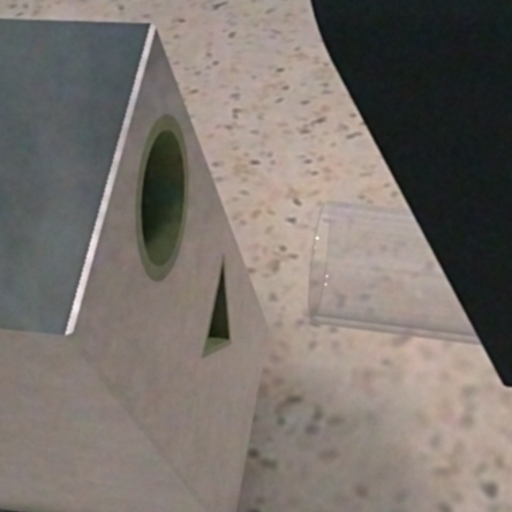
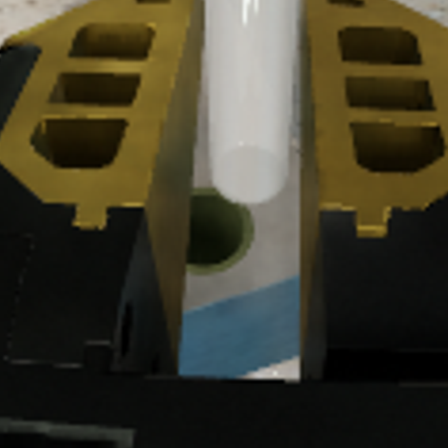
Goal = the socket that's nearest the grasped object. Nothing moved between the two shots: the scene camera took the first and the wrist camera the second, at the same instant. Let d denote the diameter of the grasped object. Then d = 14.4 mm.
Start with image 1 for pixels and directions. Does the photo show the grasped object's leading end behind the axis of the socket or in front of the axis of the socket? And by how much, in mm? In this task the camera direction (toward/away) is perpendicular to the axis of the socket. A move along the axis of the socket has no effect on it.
7 mm in front
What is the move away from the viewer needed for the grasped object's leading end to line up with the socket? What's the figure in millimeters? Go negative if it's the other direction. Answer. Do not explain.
+7
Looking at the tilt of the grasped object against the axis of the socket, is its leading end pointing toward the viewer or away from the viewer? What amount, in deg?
2.0° toward
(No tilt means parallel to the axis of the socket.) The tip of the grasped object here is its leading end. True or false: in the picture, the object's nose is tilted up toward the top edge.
True
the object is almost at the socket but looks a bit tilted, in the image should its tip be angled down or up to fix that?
its tip should be angled down.
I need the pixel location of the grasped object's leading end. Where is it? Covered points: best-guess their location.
[318, 261]
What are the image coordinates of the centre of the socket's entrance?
[164, 198]
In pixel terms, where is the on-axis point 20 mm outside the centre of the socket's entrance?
[319, 208]
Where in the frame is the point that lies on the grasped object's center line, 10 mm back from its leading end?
[404, 271]
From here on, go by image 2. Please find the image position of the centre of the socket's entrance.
[203, 229]
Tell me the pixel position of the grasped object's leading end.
[249, 173]
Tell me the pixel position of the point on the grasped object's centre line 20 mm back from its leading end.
[249, 105]
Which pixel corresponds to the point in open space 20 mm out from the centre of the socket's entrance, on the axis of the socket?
[200, 177]
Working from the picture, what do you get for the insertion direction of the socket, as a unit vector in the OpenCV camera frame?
[0.01, 0.61, 0.80]
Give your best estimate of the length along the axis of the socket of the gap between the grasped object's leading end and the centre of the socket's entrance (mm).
22
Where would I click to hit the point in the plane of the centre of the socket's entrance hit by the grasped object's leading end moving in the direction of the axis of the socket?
[248, 229]
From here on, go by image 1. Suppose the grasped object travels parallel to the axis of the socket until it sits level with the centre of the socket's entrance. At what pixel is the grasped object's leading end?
[142, 247]
